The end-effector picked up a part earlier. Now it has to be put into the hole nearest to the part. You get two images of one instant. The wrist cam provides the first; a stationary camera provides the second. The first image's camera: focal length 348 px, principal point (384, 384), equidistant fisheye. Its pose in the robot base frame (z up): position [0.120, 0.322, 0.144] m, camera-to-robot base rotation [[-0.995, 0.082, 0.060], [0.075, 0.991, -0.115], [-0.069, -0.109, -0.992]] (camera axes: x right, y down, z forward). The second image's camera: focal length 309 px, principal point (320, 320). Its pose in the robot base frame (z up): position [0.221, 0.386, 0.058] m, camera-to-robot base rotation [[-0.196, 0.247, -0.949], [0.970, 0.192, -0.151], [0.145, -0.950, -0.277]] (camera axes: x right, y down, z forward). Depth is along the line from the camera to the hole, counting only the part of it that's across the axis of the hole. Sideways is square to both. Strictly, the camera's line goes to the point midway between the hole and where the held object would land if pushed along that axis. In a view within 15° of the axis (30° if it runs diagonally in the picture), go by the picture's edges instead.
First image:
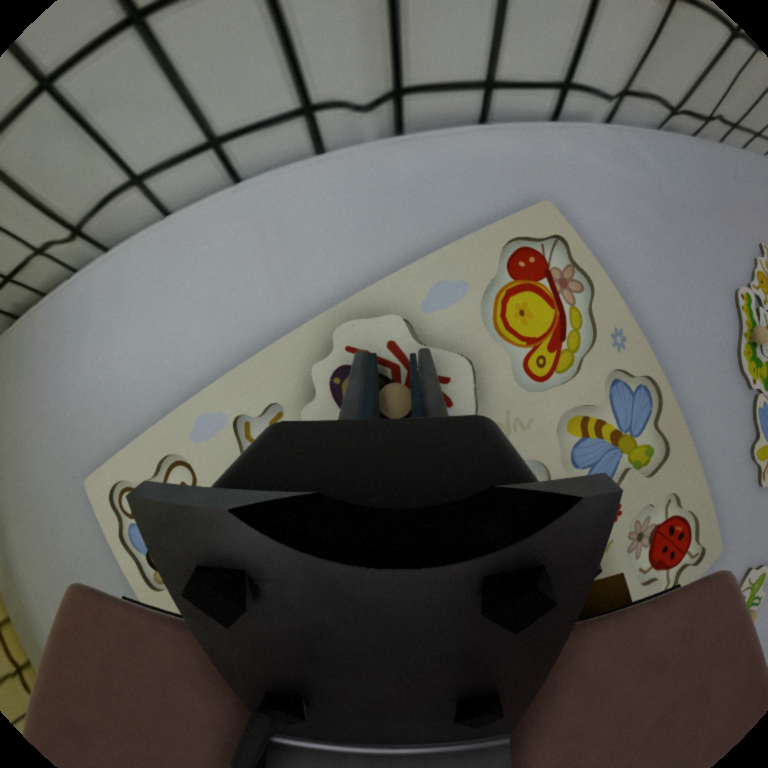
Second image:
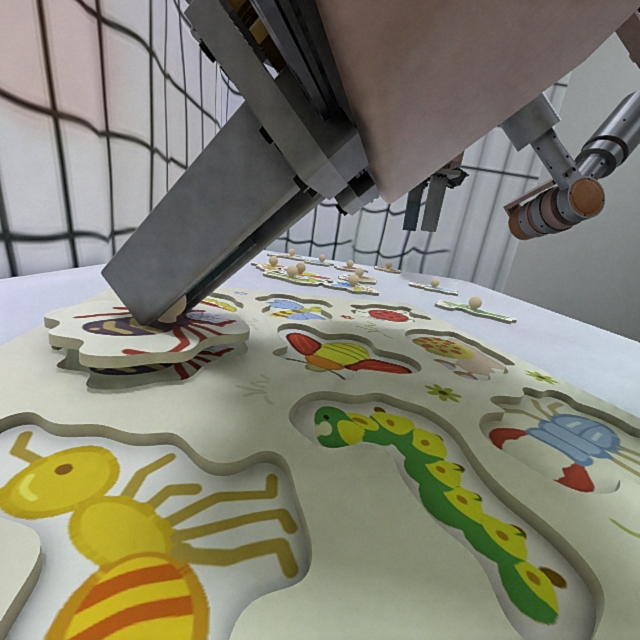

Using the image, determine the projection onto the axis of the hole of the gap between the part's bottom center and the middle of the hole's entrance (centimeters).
0.77

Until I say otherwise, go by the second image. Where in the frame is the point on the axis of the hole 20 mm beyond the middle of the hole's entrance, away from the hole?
(161, 294)

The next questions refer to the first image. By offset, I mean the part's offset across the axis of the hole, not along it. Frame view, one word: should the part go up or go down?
up

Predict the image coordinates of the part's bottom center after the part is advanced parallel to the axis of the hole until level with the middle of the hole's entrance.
(389, 401)

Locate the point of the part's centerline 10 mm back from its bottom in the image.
(387, 398)

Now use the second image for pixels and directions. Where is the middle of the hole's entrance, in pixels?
(161, 345)

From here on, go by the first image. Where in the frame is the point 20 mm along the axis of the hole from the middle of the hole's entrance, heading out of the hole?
(396, 391)

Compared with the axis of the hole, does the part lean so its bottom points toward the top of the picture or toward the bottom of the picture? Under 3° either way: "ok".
ok

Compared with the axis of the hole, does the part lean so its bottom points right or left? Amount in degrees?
1° left

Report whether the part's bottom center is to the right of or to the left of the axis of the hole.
left

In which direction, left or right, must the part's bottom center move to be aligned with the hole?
right

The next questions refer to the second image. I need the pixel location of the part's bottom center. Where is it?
(159, 329)

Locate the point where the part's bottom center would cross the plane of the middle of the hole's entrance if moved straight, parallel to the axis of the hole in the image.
(159, 349)

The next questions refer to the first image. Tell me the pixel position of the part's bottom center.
(388, 399)

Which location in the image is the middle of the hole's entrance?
(397, 396)
